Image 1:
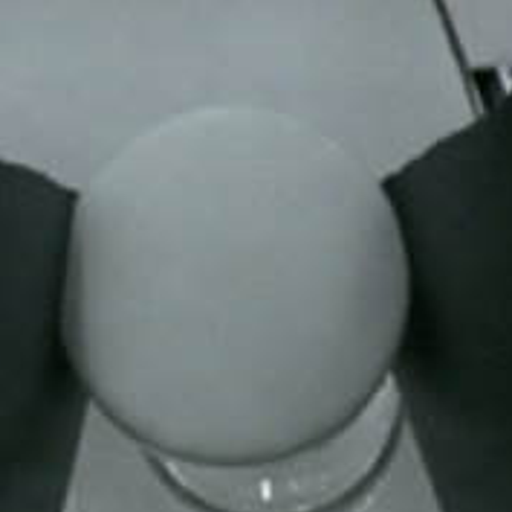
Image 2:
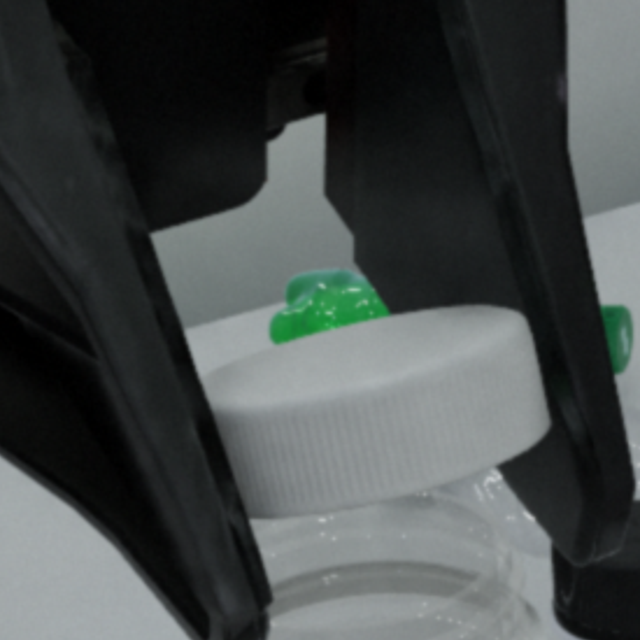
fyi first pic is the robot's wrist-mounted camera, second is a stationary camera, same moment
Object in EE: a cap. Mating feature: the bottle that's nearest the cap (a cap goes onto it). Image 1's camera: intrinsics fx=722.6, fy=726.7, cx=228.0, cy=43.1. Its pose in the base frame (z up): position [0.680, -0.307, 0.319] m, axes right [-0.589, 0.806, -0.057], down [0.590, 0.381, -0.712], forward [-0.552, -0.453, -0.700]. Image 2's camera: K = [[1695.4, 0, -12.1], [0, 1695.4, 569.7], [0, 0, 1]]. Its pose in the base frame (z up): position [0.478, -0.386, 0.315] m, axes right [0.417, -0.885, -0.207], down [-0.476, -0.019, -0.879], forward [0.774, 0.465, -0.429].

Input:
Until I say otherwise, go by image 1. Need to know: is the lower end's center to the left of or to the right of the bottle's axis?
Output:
Left
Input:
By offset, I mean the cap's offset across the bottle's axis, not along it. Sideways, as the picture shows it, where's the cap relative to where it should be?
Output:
Too far left
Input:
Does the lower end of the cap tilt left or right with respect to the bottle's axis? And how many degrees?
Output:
1° left
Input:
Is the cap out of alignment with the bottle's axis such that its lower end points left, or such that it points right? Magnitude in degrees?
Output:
1° left
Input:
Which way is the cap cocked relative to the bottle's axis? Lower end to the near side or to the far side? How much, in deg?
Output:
12° to the far side
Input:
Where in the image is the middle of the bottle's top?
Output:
(263, 327)
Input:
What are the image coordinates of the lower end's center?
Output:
(233, 290)
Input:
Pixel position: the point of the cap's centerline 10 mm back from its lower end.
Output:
(231, 265)
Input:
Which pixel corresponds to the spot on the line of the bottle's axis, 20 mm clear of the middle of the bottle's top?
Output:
(259, 249)
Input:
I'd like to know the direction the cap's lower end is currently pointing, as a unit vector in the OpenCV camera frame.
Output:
[0.02, 0.55, 0.83]
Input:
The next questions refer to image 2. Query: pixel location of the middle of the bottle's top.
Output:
(351, 553)
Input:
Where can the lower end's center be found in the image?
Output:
(369, 459)
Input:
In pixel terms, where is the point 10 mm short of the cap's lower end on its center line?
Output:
(349, 374)
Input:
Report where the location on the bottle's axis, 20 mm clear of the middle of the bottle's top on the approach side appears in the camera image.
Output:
(330, 391)
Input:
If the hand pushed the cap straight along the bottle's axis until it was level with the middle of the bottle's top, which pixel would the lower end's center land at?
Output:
(379, 544)
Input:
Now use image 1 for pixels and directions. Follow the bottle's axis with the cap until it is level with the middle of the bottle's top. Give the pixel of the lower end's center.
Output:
(237, 328)
